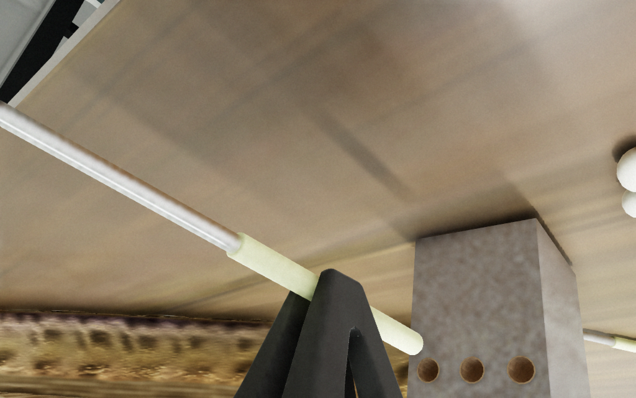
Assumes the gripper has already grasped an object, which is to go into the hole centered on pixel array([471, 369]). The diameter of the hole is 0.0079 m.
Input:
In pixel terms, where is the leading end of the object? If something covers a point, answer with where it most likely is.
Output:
(416, 345)
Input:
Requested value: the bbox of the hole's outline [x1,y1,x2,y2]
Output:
[460, 358, 483, 382]
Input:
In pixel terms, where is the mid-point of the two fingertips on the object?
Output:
(329, 278)
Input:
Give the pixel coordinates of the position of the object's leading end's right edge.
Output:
(425, 342)
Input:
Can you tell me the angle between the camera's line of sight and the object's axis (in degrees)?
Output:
34
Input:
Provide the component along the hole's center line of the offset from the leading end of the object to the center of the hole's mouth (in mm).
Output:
21
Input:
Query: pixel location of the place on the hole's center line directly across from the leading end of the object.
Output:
(444, 351)
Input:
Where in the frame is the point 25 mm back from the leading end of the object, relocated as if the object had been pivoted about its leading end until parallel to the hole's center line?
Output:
(375, 320)
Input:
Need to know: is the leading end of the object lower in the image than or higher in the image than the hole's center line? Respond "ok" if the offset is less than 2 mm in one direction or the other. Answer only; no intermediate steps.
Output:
Higher
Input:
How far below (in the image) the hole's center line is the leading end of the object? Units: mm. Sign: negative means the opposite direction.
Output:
-4
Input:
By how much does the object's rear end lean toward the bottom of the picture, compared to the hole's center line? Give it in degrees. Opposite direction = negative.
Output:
0
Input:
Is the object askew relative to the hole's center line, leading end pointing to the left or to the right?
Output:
Right
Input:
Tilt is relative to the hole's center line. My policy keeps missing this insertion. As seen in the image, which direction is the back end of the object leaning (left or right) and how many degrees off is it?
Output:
Left, 2 degrees
